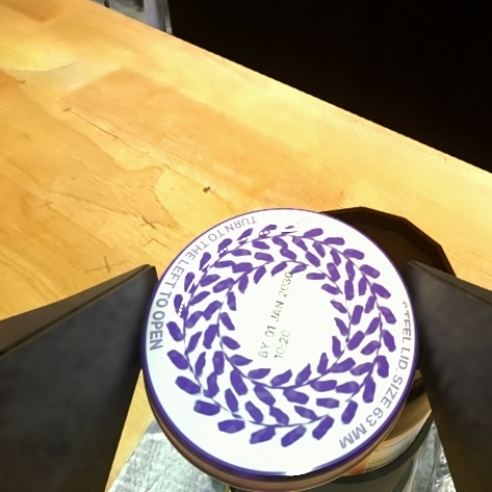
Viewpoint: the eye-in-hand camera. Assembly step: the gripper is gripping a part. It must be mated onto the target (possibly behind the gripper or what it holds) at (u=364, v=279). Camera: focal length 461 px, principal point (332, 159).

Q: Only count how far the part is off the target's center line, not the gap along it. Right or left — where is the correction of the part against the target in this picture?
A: Right
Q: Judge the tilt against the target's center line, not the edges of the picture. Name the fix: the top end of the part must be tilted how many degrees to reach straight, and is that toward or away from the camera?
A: 4 degrees away from the camera
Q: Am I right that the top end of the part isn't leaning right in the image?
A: No
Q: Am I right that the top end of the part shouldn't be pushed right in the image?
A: Yes
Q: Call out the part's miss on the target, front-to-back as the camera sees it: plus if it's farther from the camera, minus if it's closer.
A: -26.6 mm
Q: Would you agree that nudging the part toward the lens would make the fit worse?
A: Yes
